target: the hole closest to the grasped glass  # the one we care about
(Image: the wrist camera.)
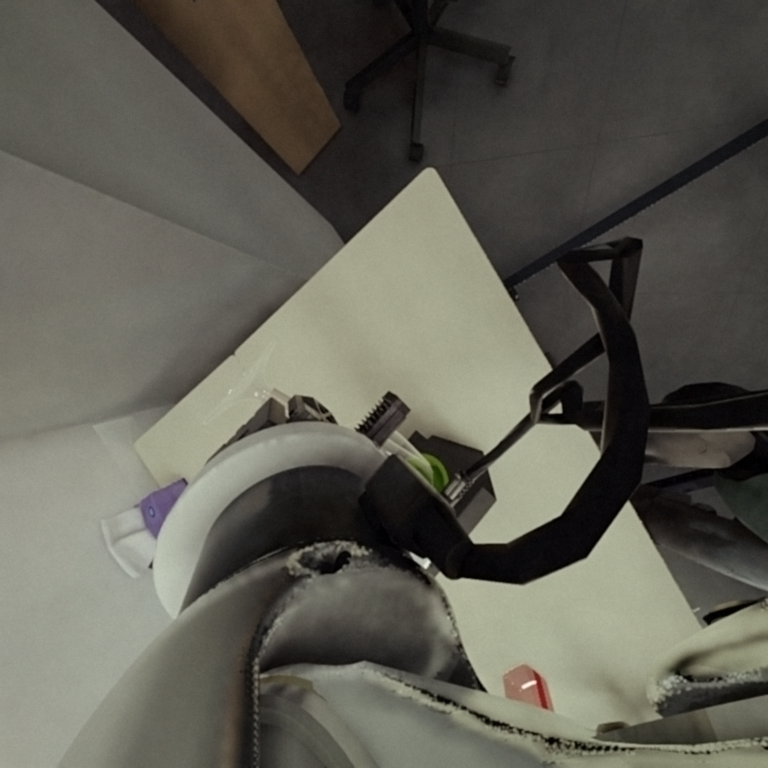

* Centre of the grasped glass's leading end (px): x=409, y=484
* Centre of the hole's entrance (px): x=415, y=487
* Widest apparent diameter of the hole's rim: 67 px
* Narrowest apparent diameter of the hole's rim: 53 px
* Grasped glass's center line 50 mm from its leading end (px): x=374, y=462
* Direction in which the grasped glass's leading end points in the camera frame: [0.70, 0.58, 0.41]
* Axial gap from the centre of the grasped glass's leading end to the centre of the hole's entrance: 9 mm
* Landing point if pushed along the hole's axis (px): x=414, y=487
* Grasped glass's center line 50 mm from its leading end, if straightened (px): x=379, y=464
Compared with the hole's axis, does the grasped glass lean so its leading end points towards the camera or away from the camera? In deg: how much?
Towards, 10°
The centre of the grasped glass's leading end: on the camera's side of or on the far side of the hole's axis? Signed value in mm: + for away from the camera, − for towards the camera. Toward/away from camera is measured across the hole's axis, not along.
1
